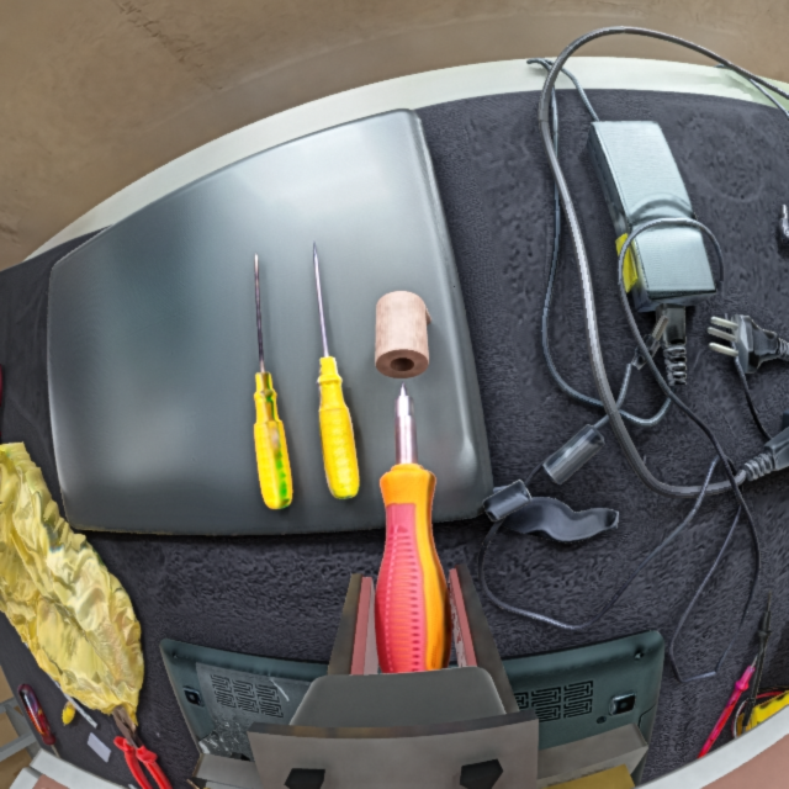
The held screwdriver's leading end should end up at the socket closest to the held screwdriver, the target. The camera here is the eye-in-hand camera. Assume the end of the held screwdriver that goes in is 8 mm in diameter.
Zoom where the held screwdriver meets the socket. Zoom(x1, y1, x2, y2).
zoom(340, 350, 470, 480)
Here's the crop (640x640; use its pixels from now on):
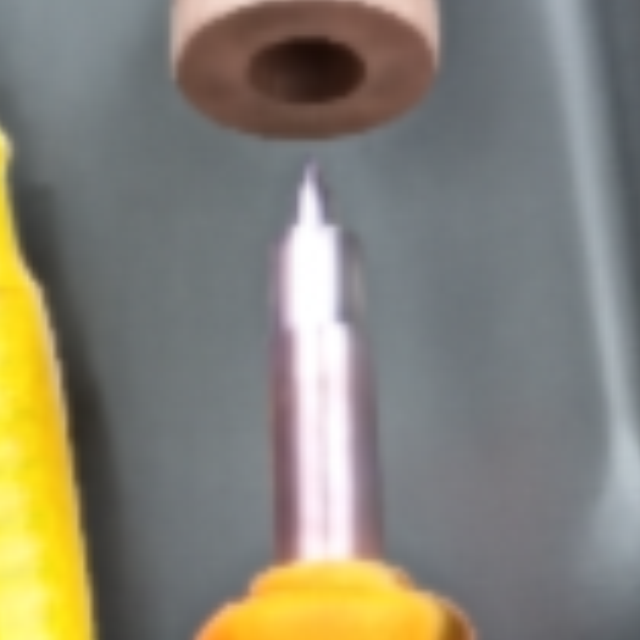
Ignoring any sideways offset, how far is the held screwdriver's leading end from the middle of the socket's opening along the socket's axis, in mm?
5.5 mm
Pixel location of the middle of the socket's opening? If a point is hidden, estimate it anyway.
x=306, y=72
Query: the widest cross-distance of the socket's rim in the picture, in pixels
121 px
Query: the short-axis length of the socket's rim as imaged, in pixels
67 px
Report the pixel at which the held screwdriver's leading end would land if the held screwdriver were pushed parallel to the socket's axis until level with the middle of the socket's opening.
x=309, y=98
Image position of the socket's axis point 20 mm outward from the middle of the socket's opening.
x=312, y=299
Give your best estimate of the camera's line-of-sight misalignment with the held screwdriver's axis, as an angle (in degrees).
60°
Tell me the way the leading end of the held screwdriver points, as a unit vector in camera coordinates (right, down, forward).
[-0.03, -0.88, 0.48]
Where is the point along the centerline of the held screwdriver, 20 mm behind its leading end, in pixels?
x=322, y=391
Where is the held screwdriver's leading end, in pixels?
x=311, y=157
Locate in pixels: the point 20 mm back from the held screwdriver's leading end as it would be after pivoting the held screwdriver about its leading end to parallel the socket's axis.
x=317, y=389
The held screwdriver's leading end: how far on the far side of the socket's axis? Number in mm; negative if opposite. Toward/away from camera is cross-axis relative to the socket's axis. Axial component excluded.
3.8
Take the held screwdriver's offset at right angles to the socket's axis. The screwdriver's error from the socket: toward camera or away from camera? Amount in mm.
Away from camera, 3.8 mm.
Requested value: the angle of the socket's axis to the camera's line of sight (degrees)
56°
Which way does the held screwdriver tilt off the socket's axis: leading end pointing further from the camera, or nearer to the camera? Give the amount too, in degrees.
Nearer, 1°
